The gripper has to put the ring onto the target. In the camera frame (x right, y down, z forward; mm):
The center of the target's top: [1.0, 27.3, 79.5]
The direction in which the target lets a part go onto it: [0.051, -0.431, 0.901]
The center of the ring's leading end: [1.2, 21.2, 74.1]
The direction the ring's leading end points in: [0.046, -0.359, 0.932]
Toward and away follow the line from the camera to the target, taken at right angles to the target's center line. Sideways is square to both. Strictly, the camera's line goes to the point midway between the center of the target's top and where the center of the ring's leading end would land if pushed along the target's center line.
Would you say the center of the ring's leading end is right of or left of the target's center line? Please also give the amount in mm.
0.0 mm

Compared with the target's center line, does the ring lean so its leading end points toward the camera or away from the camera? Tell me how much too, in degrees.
4° away

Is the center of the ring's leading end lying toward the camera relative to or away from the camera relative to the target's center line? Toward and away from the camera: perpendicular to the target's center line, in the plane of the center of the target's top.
Toward
